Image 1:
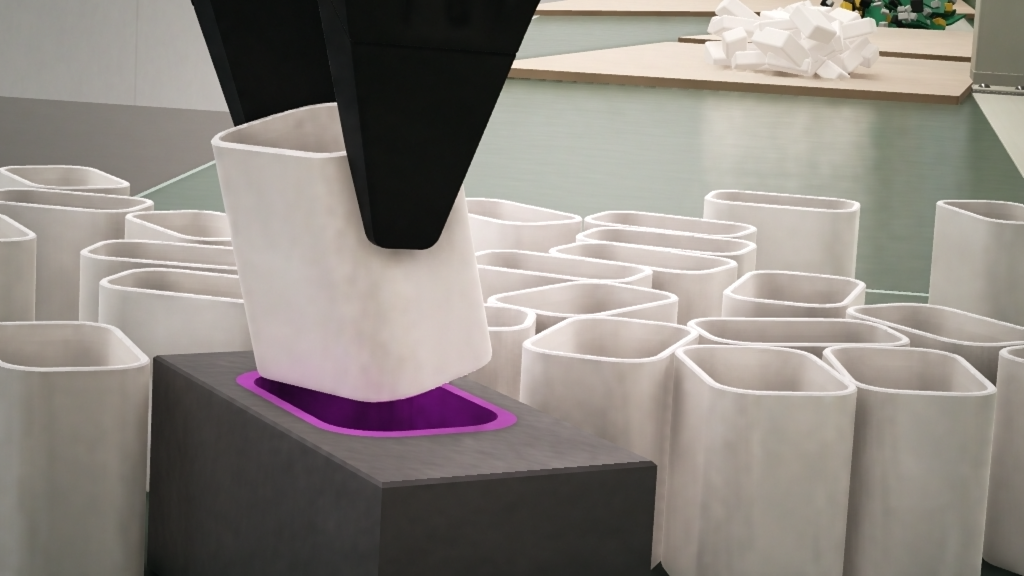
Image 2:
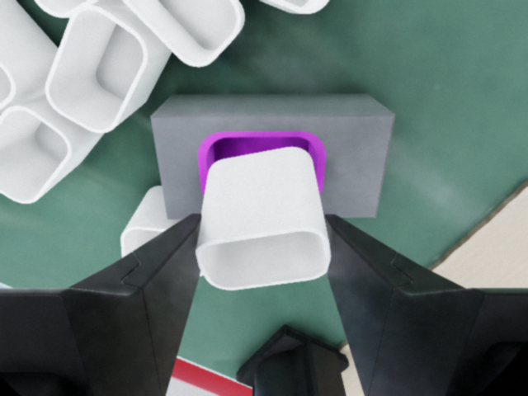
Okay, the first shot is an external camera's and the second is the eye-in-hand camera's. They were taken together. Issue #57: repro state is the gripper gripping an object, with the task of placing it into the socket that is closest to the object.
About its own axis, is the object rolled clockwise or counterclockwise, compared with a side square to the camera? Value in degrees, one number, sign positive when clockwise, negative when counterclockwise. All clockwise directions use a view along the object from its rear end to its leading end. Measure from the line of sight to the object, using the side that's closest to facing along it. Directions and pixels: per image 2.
-11.3
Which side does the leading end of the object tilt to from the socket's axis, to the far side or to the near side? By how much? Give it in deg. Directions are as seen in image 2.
near side, 13.9°
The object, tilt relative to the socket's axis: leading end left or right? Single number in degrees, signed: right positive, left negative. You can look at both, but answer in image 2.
+0.6
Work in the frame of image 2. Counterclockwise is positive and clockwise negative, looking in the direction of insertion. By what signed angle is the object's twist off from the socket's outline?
+12.2°
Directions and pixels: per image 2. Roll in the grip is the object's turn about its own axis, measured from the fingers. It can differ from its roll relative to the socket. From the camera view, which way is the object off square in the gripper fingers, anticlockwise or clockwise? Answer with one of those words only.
anticlockwise
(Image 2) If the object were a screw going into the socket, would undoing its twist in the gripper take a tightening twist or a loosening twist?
It would take a tightening twist of 13.2 degrees.
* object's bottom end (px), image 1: (373, 365)
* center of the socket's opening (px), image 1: (373, 398)
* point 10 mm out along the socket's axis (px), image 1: (376, 340)
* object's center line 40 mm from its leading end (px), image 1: (331, 139)
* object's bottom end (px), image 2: (262, 178)
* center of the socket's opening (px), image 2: (262, 172)
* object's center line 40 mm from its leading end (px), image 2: (263, 257)
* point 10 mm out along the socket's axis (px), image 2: (262, 182)
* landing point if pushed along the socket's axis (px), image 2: (262, 172)
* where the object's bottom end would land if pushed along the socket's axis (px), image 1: (372, 398)
